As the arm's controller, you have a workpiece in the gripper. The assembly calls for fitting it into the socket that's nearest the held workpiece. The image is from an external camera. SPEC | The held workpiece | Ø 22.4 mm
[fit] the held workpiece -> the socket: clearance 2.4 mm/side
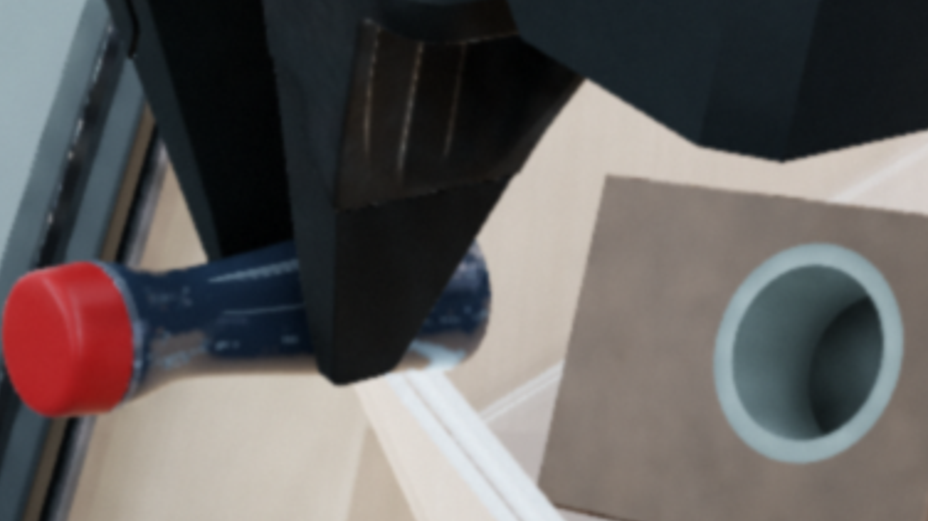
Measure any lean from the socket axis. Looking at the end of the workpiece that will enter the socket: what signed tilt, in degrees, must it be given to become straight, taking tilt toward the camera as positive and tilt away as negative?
-6°

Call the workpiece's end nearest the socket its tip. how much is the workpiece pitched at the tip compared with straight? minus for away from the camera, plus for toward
+6°

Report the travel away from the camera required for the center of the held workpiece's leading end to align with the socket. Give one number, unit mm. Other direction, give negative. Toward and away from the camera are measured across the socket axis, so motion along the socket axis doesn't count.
-15

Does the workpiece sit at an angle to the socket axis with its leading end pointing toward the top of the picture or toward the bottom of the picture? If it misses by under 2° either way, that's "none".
Up

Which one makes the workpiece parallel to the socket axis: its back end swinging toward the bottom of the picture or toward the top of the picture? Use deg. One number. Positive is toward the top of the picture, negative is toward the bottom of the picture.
19

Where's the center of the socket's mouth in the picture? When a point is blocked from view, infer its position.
(806, 352)

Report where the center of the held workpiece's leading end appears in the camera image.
(441, 287)

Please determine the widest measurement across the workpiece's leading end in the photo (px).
164 px

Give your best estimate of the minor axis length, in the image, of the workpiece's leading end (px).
103 px

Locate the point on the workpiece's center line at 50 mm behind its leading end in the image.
(127, 332)

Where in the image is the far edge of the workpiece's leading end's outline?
(389, 267)

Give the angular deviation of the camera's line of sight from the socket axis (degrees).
34°

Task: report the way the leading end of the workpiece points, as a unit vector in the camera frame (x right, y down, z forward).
[0.73, -0.10, 0.68]

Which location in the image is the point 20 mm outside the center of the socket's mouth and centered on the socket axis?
(733, 328)

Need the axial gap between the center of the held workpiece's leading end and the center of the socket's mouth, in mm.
67 mm

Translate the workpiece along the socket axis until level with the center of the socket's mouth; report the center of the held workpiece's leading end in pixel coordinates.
(717, 370)

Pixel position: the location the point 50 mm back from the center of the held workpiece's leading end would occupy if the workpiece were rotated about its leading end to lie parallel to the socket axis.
(177, 207)

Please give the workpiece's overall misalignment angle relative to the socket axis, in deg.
20°
